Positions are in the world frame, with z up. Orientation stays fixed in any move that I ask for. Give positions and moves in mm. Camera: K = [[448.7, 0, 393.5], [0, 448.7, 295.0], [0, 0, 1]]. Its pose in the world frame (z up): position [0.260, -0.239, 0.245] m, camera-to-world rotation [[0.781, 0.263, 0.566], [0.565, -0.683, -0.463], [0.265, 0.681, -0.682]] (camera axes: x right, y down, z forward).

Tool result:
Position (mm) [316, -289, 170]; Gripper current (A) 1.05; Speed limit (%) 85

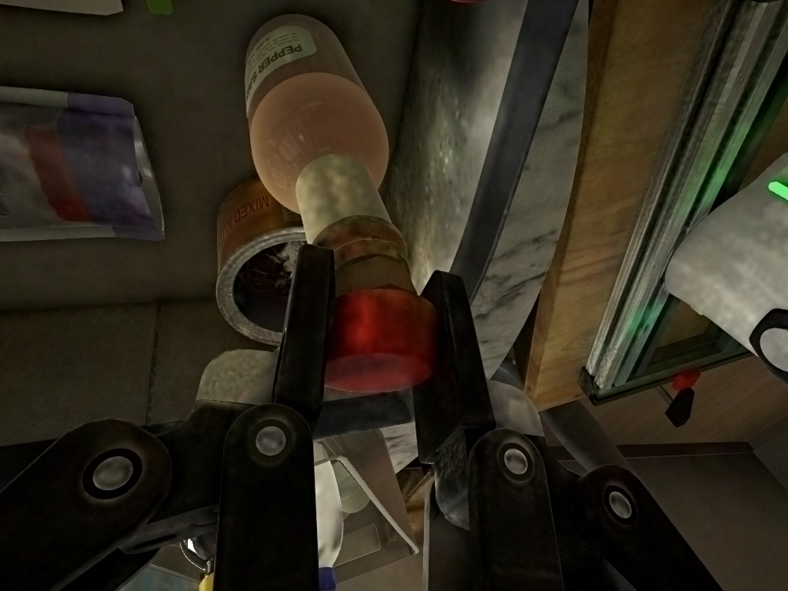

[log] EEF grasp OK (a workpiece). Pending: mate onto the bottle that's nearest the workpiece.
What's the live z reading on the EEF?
170 mm
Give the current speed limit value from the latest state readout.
85%
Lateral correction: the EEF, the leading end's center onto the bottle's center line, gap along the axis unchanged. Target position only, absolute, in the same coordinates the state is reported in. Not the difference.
[321, -293, 170]
